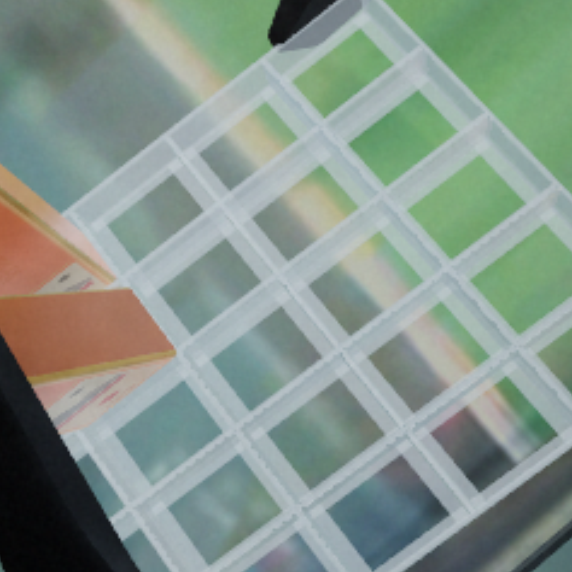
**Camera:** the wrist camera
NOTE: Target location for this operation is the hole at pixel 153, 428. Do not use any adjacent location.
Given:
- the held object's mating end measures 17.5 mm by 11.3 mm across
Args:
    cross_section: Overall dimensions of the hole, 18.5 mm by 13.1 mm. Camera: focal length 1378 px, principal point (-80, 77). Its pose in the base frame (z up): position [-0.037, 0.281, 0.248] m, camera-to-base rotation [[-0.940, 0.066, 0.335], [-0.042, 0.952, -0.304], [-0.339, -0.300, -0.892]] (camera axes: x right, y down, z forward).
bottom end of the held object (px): (107, 357)
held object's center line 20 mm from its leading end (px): (45, 368)
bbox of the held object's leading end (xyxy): [38, 284, 180, 429]
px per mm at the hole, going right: 6.7
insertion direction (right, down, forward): [0.34, 0.30, 0.89]
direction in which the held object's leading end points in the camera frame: [0.50, 0.11, 0.86]
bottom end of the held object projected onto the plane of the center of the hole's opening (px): (143, 376)
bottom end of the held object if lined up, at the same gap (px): (118, 414)
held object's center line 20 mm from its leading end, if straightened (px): (72, 337)

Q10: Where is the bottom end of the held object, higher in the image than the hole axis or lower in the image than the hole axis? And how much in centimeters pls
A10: higher, 0.76 cm

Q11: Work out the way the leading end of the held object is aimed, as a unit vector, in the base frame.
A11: [-0.17, -0.18, -0.97]

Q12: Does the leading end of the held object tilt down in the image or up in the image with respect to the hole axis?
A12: up

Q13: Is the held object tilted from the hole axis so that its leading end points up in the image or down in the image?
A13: up

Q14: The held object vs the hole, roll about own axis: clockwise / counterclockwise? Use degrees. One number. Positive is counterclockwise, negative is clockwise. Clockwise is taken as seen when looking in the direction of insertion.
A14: -1

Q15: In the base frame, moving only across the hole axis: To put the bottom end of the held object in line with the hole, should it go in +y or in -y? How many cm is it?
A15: +y, 0.76 cm

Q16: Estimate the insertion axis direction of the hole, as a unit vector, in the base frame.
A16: [0.00, 0.00, -1.00]
